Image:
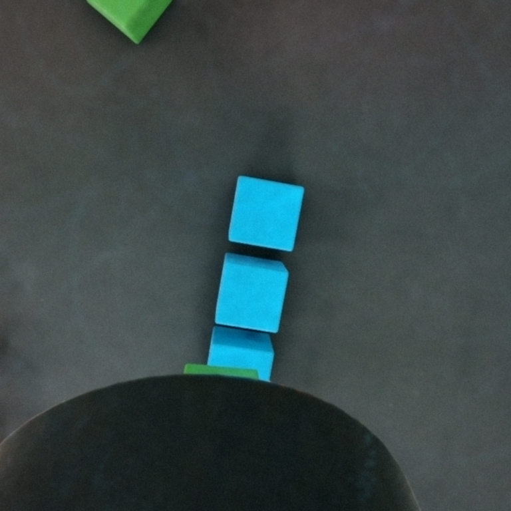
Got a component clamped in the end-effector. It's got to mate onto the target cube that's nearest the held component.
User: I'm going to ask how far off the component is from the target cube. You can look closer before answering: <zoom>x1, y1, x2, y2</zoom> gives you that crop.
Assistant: <zoom>140, 320, 310, 490</zoom>
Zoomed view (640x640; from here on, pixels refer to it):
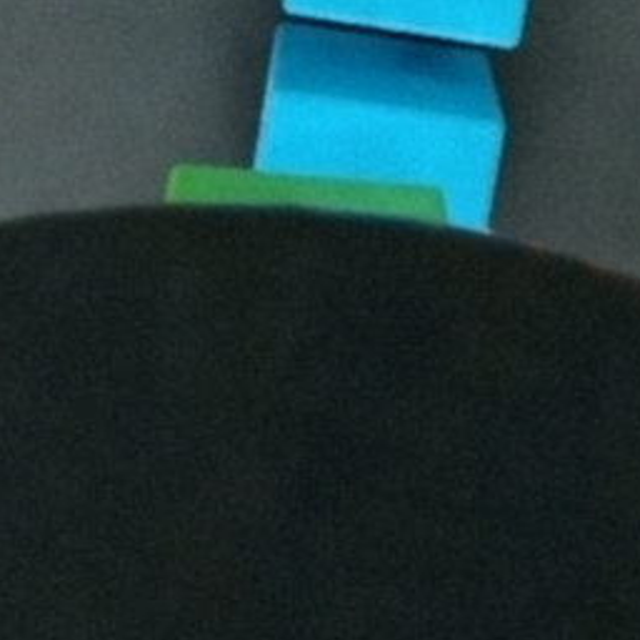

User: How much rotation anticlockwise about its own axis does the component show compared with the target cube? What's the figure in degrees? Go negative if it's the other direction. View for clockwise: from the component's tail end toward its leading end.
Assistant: 4

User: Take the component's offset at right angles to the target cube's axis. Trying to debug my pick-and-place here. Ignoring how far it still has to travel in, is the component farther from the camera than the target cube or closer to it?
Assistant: Closer

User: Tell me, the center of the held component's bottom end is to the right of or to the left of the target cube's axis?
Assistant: left

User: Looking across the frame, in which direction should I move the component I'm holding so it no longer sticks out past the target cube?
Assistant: To the right.

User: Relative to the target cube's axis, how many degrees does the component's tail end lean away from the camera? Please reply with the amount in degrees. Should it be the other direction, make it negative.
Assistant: -1

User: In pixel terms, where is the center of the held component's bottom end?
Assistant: (296, 301)

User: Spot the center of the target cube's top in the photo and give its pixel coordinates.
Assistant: (370, 217)

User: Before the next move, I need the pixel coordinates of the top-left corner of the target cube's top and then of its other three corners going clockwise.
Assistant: (270, 86), (507, 121), (466, 344), (233, 312)

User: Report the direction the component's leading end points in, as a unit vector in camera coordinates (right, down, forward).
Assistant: [-0.05, -0.13, 0.99]

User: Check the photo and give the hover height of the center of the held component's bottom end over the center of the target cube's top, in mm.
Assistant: 30.5 mm

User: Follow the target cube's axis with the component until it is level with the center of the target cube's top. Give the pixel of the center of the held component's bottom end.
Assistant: (301, 198)
